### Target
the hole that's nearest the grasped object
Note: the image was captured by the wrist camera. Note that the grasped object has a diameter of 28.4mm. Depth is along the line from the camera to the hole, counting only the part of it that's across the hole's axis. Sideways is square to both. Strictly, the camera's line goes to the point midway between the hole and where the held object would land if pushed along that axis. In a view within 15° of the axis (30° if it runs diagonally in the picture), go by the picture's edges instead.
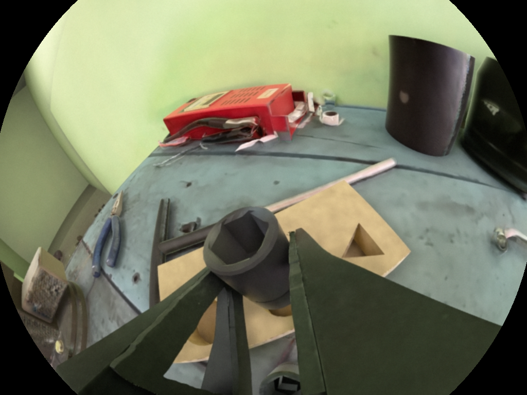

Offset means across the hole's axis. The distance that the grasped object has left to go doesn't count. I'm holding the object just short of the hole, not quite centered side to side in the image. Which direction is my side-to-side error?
Leftward.
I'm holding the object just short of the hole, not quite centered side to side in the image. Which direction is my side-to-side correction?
Rightward.
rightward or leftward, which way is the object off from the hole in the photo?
leftward
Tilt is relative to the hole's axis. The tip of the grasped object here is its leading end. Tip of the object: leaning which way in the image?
Right
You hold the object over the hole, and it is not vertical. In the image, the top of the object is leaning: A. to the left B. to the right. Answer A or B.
A
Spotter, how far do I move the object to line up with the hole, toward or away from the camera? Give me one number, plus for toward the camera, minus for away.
-1 mm
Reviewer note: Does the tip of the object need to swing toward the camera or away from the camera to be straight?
The tip needs to swing 11.9° away from the camera.
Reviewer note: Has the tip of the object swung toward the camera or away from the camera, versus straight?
The tip has swung 11.9° toward the camera.
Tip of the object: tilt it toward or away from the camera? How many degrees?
Away, 11.9°
